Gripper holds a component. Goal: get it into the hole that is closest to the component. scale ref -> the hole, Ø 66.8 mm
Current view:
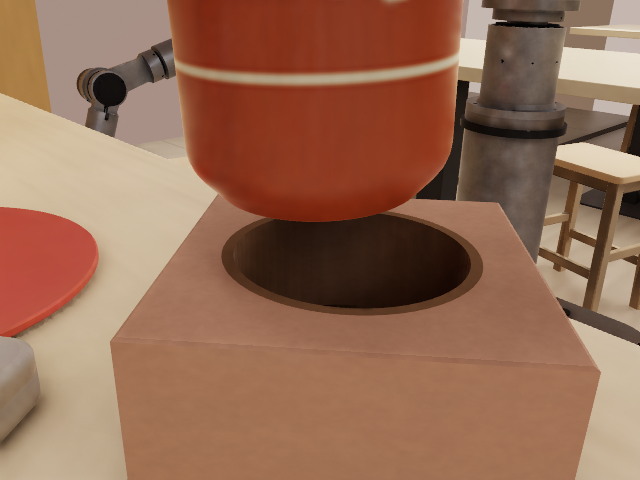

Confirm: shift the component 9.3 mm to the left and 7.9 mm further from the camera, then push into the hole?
No. That move goes the wrong way. Swing the component's top 3° to the right and 3° further from the camera, pivoting on its leading end. Move the component 9.3 mm to the right and 7.9 mm further from the camera. Then push it straight in.
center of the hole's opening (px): (351, 251)
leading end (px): (319, 182)
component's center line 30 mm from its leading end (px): (317, 63)
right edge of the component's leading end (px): (423, 181)
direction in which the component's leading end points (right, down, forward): [0.02, 0.90, 0.43]
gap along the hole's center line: 22.6 mm
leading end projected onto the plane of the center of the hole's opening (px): (317, 261)
